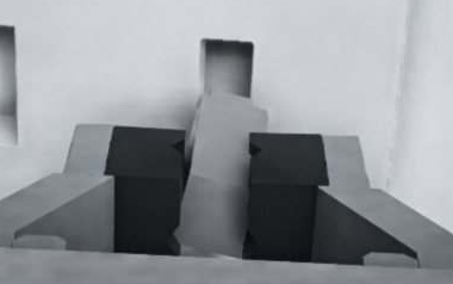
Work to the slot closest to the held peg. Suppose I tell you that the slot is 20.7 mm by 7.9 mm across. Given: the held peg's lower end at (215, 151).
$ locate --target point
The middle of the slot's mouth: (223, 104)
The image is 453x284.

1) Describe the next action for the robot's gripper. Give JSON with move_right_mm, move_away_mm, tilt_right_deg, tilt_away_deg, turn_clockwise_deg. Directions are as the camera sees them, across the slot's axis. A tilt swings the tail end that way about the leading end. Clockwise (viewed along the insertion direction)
{"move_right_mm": -0.3, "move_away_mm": -4.4, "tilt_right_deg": -3, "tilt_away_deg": 9, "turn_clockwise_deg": -12}
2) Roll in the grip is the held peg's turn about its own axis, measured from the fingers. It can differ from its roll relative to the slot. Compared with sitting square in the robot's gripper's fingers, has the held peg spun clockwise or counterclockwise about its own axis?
Clockwise
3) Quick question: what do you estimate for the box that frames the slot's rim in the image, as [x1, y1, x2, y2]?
[194, 38, 254, 168]
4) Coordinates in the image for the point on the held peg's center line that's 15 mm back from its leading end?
(214, 187)
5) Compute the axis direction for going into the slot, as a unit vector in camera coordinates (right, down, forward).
[0.14, -0.42, 0.90]
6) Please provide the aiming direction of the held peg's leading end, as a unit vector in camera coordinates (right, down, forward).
[0.06, -0.30, 0.95]
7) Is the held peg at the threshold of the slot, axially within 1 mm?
No
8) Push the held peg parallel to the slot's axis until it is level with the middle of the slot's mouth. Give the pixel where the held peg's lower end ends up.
(220, 131)
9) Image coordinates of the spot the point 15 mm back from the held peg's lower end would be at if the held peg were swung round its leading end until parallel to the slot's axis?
(205, 200)
